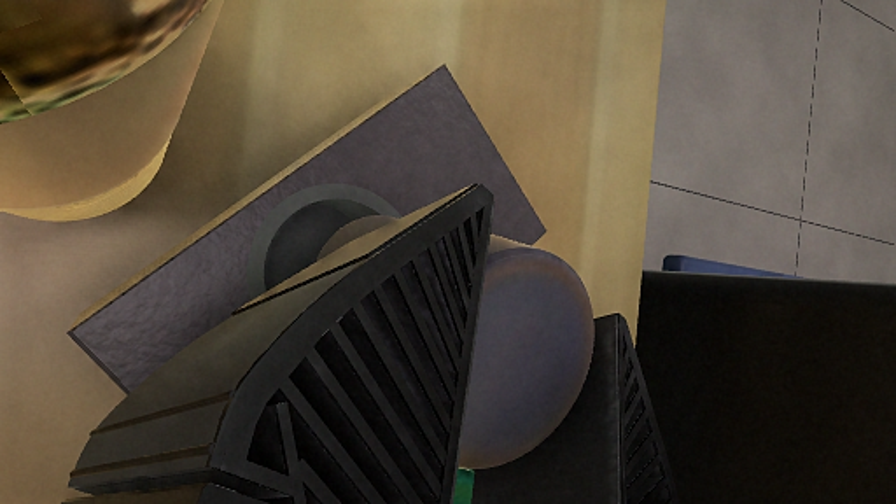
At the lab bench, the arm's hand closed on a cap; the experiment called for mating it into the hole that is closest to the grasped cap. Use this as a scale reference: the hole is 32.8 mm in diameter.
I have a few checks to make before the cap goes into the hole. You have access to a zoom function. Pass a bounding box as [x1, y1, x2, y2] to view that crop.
[150, 30, 600, 480]
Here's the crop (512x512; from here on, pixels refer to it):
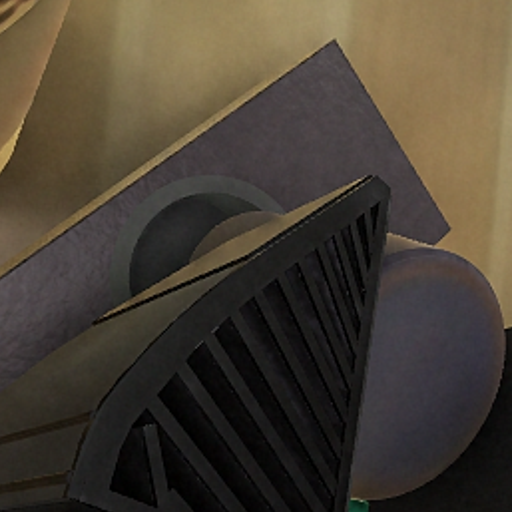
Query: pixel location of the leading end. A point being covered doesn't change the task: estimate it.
[254, 284]
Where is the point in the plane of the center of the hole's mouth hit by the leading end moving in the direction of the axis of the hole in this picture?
[228, 280]
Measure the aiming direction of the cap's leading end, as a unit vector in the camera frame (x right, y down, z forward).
[-0.52, -0.23, 0.82]
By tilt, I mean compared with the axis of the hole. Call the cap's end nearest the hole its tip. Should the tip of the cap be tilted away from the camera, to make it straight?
Yes
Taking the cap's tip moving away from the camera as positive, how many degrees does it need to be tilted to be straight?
7°
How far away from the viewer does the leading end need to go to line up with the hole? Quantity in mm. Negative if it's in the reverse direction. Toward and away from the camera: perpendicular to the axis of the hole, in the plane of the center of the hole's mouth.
-3
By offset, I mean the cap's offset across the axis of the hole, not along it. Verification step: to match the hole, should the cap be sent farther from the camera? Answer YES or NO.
NO
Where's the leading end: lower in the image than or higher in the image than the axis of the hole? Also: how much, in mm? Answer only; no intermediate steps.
0 mm
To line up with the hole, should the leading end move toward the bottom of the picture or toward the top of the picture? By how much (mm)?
0 mm
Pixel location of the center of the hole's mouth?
[215, 277]
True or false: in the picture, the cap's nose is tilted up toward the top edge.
True
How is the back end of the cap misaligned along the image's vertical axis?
Tilted down
